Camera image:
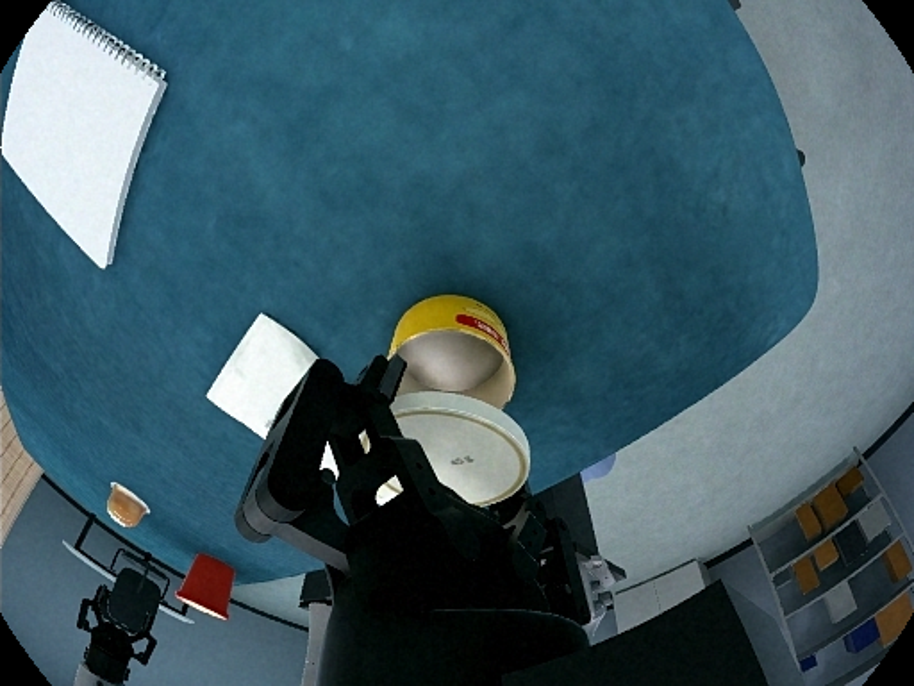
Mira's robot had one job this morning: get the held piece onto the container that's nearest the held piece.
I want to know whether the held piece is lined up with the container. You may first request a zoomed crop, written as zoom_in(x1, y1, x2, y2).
zoom_in(330, 280, 590, 540)
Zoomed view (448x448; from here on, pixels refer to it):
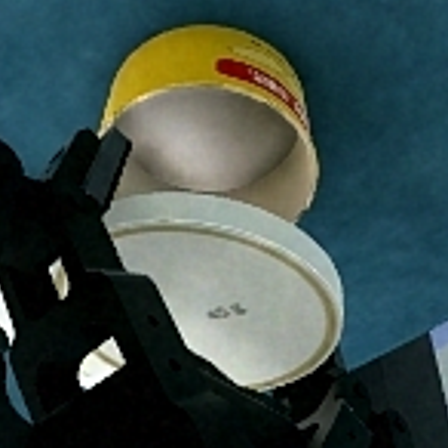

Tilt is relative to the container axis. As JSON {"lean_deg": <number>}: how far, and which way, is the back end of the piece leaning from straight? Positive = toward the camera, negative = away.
{"lean_deg": -1.9}

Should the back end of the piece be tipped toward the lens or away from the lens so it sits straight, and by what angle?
Toward the lens, 1.9°

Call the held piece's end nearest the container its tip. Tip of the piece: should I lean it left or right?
Left.

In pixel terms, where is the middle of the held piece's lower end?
x=197, y=296

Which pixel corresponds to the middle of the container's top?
x=203, y=180

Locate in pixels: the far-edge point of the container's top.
x=199, y=258

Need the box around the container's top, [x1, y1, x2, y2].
[90, 83, 318, 258]

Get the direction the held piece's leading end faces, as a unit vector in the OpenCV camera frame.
[0.11, -0.58, 0.80]

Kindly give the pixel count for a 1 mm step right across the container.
3.2

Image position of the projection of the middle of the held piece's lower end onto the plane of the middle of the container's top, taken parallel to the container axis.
x=202, y=184

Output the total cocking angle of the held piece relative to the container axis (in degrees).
5.9°
